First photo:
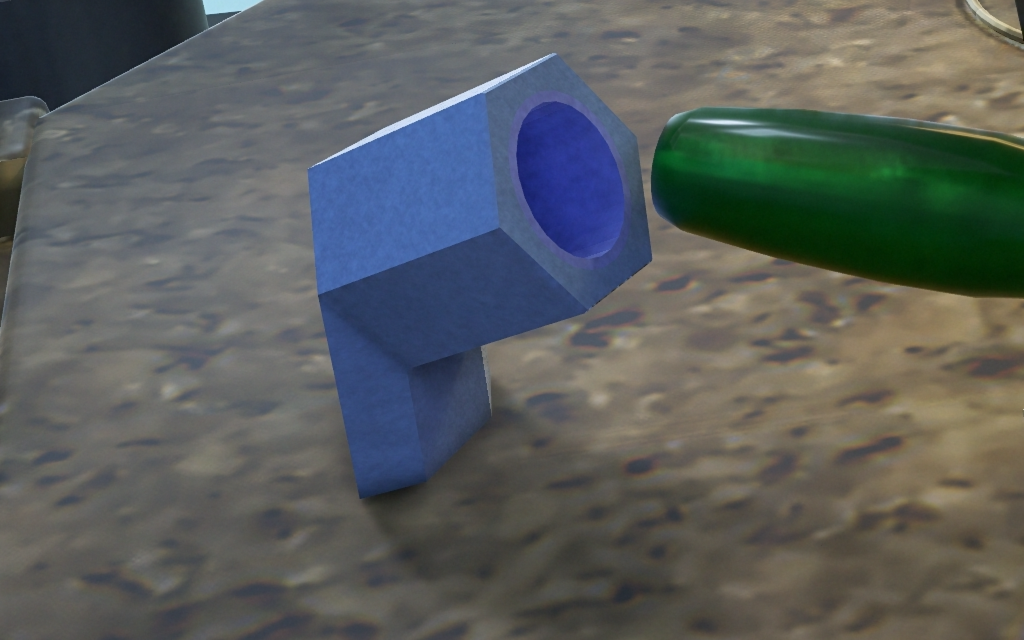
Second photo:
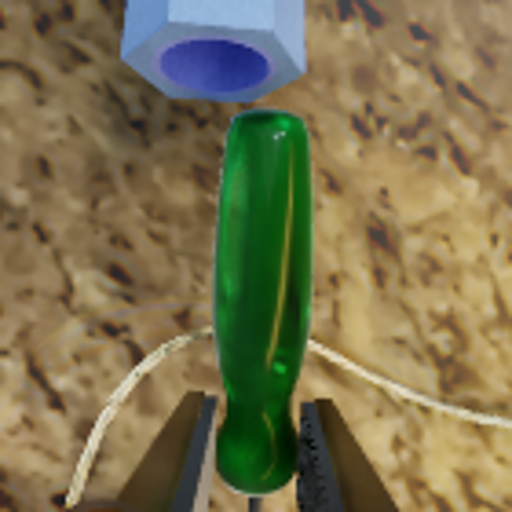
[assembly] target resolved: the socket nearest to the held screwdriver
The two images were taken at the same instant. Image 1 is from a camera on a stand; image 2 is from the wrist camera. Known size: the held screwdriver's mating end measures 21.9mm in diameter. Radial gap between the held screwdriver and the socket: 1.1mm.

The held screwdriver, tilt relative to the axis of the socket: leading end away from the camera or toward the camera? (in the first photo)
toward
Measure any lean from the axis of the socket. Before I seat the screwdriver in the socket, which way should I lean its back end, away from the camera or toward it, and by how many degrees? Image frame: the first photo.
Toward the camera, by 7 degrees.
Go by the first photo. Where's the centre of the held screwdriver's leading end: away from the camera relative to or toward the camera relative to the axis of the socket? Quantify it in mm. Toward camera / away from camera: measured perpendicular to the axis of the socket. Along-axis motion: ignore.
away, 13 mm
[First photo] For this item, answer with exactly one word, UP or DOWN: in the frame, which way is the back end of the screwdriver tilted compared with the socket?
DOWN
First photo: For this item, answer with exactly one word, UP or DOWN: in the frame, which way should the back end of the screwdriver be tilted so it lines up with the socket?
UP
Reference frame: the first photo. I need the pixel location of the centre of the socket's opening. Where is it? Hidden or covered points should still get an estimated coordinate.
(572, 179)
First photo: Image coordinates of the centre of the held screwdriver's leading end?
(663, 165)
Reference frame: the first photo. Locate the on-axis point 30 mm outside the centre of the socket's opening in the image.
(737, 116)
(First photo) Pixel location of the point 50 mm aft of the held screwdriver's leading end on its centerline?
(993, 215)
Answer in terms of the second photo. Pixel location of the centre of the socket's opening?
(214, 67)
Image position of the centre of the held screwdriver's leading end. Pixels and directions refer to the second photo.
(268, 109)
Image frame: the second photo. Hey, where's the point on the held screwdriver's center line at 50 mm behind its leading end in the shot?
(261, 325)
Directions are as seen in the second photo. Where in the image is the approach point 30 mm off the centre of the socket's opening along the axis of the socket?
(207, 199)
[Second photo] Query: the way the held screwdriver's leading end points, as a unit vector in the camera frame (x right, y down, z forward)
[0.03, -1.00, -0.08]
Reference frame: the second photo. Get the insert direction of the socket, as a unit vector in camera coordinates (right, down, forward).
[0.01, -0.92, 0.39]
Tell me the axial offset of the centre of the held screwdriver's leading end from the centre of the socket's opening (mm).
7 mm
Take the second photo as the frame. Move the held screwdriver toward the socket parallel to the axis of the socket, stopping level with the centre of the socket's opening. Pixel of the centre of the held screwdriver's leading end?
(269, 81)
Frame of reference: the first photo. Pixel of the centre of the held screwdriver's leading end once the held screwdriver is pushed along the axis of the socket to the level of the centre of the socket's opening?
(626, 178)
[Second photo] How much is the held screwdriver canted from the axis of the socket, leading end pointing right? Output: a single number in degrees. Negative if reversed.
0
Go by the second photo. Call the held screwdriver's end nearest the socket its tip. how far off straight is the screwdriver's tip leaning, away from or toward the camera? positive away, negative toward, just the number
-27°
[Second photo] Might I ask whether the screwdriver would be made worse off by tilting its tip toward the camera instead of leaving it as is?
Yes
